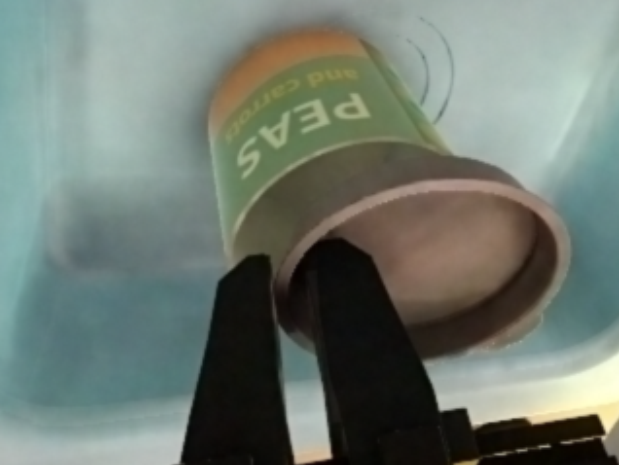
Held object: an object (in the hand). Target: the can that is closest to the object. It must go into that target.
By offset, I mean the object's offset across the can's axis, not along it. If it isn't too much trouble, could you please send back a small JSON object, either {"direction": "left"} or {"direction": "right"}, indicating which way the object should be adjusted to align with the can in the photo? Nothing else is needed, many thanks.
{"direction": "left"}
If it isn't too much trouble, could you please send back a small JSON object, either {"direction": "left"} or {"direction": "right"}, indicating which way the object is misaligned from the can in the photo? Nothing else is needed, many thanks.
{"direction": "right"}
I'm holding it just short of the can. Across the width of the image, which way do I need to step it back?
To the left.
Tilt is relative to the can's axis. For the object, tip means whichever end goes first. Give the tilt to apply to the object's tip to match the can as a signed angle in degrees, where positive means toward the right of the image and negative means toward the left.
-8°
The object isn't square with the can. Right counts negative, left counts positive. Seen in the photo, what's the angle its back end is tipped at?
8°
